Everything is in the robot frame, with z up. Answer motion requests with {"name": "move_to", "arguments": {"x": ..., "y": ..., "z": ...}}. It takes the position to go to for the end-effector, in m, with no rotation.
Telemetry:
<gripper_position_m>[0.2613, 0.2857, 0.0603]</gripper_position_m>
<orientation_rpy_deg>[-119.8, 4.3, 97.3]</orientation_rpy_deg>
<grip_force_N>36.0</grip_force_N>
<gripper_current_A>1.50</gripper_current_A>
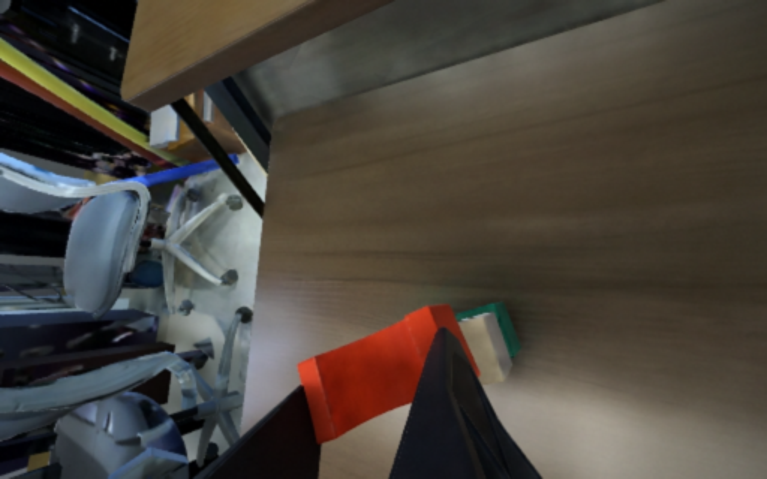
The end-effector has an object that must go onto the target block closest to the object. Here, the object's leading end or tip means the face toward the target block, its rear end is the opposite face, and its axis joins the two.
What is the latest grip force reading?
36.0 N
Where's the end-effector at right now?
[0.2613, 0.2857, 0.0603]
